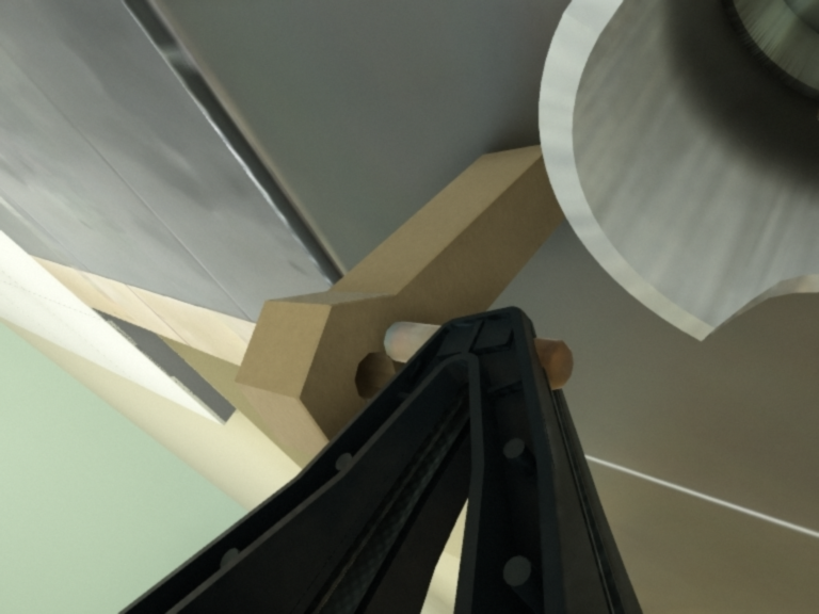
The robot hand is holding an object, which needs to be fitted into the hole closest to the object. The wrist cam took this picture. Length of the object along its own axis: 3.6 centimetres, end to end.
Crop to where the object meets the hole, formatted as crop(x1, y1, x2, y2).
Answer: crop(270, 250, 500, 480)
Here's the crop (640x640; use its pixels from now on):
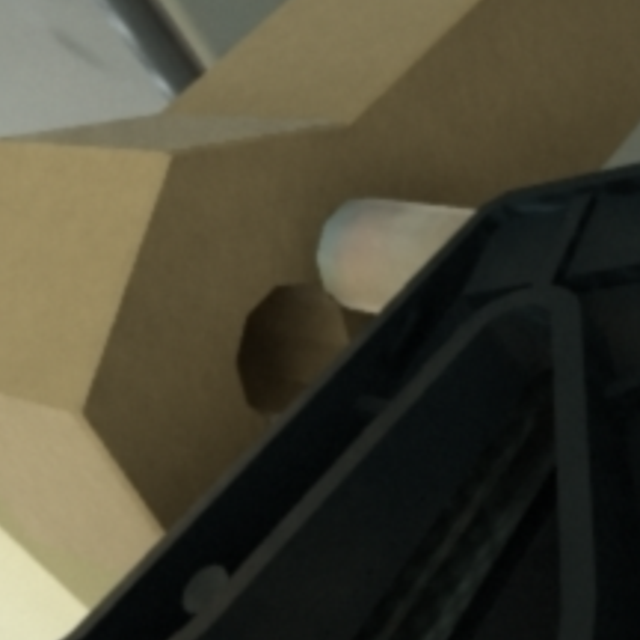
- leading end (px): [352, 251]
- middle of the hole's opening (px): [294, 354]
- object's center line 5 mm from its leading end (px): [403, 259]
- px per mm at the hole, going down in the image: 15.6
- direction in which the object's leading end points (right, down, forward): [-0.66, -0.06, 0.75]
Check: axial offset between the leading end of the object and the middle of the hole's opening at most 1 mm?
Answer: yes
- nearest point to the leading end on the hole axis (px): [299, 355]
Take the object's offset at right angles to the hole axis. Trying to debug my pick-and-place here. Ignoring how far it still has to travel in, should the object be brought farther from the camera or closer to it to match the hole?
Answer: Closer
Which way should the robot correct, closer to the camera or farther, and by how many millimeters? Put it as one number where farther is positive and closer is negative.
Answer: -3.1 mm
